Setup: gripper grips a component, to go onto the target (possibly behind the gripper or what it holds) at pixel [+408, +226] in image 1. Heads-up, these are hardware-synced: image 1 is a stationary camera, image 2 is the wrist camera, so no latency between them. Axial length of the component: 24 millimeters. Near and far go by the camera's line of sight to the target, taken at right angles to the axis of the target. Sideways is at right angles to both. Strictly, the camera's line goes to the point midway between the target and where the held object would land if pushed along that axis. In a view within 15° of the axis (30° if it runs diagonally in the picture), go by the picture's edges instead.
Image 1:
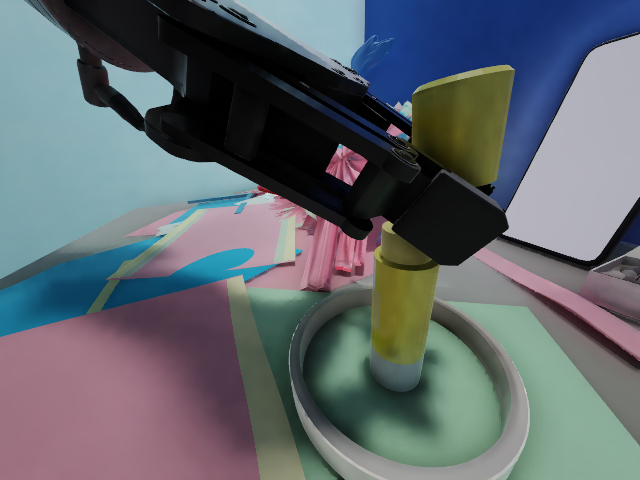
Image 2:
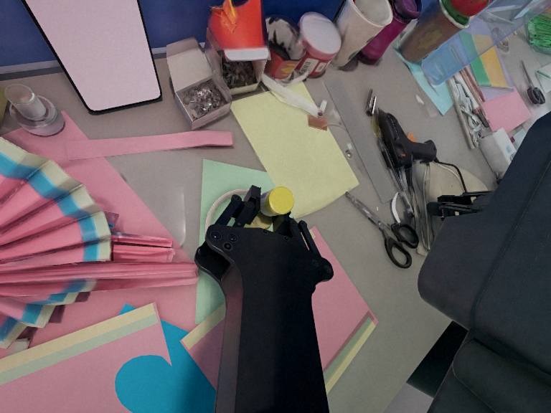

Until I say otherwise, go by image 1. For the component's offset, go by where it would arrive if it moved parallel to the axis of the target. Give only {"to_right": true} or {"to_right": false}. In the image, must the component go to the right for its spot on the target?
{"to_right": false}
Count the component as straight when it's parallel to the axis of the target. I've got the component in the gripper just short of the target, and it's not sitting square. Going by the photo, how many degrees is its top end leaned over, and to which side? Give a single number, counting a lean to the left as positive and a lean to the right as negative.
5°
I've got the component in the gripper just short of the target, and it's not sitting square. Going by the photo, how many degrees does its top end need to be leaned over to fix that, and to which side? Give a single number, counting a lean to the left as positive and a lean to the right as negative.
-5°
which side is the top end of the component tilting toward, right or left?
left
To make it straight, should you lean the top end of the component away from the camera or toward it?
away
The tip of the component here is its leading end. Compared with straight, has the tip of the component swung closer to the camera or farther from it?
farther
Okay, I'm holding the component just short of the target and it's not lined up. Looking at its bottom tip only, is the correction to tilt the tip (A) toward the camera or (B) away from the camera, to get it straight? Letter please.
A
